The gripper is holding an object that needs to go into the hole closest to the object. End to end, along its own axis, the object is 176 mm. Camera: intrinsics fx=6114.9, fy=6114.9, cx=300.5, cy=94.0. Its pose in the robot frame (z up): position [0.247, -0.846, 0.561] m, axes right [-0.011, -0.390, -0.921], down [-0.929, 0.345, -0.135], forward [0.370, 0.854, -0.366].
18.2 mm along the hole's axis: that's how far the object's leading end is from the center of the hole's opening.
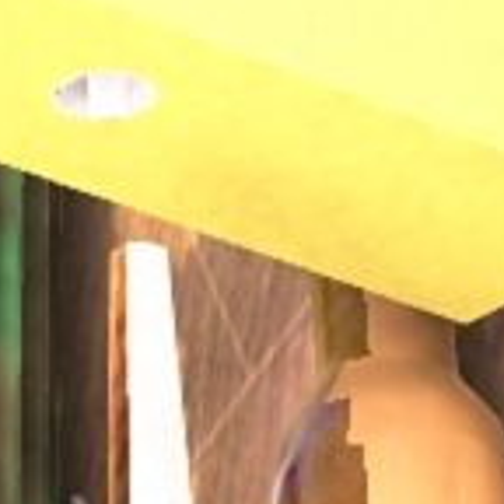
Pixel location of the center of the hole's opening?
(103, 95)
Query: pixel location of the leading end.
(139, 254)
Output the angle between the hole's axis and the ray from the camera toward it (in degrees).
63°
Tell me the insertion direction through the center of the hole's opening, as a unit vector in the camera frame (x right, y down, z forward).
[-0.05, -0.89, 0.45]
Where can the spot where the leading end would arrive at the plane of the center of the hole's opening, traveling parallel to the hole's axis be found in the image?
(132, 92)
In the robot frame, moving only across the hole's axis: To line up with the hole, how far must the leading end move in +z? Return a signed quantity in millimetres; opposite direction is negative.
2
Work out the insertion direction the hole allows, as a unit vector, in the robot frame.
[1.00, 0.10, 0.00]
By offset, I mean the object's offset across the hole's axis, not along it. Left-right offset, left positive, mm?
-3 mm
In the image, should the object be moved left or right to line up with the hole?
Left
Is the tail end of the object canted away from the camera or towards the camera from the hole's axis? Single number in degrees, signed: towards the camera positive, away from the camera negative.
0
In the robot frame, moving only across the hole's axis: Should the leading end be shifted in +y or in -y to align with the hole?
+y
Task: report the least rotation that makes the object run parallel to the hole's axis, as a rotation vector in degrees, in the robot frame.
[0, 0, 0]
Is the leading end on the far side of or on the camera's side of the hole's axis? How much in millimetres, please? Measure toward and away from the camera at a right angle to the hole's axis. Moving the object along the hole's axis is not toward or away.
camera's side, 1 mm
